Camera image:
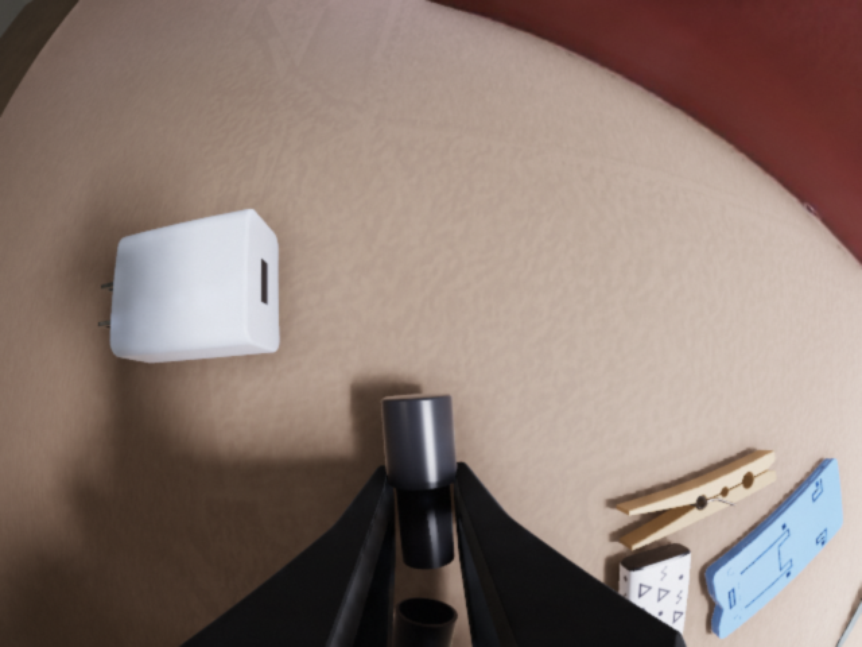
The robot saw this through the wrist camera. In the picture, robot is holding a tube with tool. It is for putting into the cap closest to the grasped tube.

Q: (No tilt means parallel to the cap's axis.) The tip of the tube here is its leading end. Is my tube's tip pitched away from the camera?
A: Yes.
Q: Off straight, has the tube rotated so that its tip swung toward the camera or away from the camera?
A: Away from the camera
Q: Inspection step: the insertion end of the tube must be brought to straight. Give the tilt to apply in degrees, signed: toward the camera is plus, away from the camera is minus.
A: 5.0°
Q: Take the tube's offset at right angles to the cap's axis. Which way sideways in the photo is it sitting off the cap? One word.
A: left
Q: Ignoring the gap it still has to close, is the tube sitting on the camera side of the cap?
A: Yes
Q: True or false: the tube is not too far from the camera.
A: True
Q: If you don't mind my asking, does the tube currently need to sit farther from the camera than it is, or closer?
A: farther
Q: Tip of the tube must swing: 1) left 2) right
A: 1
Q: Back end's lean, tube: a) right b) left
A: b
